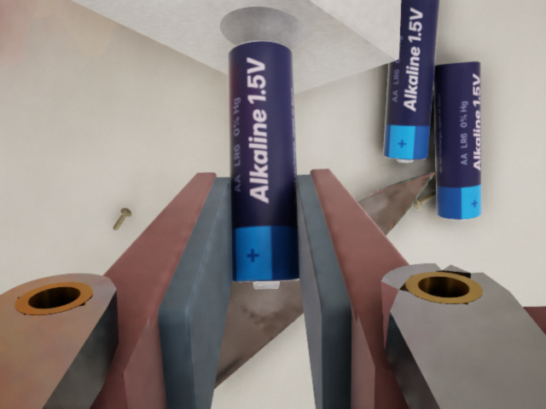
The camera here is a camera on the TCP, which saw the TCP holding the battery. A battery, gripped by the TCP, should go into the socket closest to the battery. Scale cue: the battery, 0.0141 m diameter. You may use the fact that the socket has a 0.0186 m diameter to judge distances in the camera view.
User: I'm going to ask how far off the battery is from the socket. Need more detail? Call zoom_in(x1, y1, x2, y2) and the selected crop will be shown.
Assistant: zoom_in(100, 0, 430, 330)
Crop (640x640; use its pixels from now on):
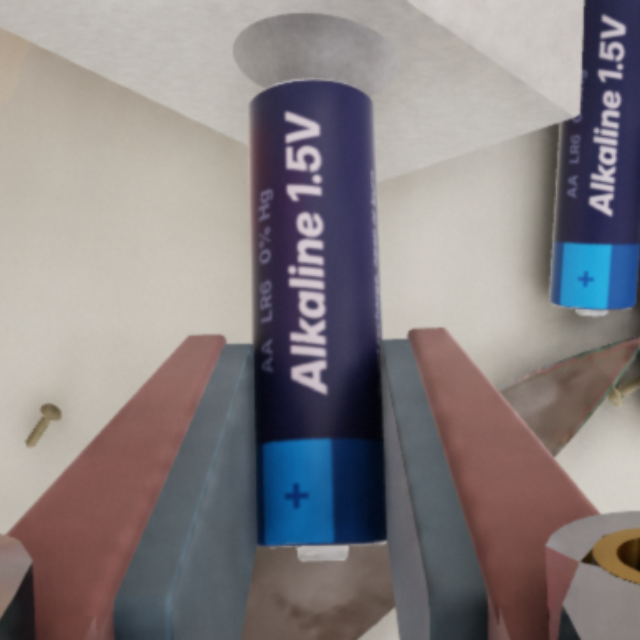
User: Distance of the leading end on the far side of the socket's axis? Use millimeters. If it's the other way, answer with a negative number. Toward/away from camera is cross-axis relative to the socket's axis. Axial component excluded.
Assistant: 1.7
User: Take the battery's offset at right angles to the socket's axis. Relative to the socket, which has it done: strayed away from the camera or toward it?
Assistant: away
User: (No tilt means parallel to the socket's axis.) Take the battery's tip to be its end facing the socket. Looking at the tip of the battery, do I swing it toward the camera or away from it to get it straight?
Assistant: Away
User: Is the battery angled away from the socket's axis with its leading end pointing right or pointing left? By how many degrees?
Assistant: 7 deg left
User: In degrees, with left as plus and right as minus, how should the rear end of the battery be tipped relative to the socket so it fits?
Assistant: +7°
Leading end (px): [310, 104]
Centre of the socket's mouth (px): [316, 61]
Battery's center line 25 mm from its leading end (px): [316, 323]
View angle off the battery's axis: 66 deg
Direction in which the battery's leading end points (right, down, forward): [-0.03, -0.99, 0.14]
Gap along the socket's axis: 4.4 mm
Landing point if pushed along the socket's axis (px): [314, 69]
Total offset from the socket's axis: 1.7 mm
